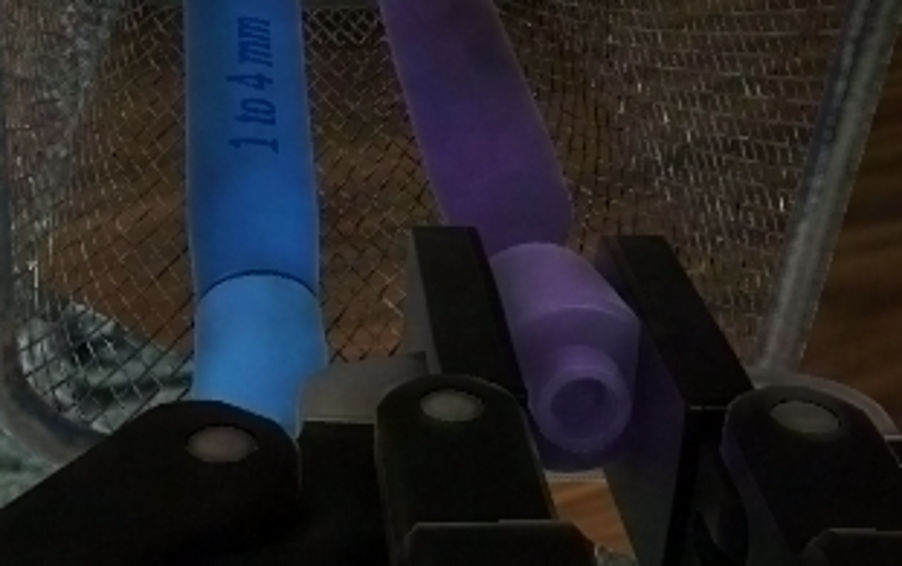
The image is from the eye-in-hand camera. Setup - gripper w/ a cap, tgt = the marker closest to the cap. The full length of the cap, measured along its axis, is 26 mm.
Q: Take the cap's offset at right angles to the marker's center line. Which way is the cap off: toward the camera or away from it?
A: Toward the camera, 9.1 mm.

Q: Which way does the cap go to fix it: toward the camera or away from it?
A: Away from the camera, 9.1 mm.

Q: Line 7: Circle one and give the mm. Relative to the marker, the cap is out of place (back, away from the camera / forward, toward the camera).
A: Forward, toward the camera, 9.1 mm

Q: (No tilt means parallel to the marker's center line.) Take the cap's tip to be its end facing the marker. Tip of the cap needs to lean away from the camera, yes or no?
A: No

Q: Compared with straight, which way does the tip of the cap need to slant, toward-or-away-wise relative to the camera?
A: Toward the camera

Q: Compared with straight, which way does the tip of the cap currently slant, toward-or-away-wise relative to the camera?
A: Away from the camera

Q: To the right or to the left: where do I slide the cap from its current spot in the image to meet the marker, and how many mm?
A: To the right, 0.7 mm

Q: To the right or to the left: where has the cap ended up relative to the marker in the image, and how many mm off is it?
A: To the left, 0.7 mm

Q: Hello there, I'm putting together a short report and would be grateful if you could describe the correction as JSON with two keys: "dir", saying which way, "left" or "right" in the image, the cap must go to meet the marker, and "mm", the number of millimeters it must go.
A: {"dir": "right", "mm": 0.7}
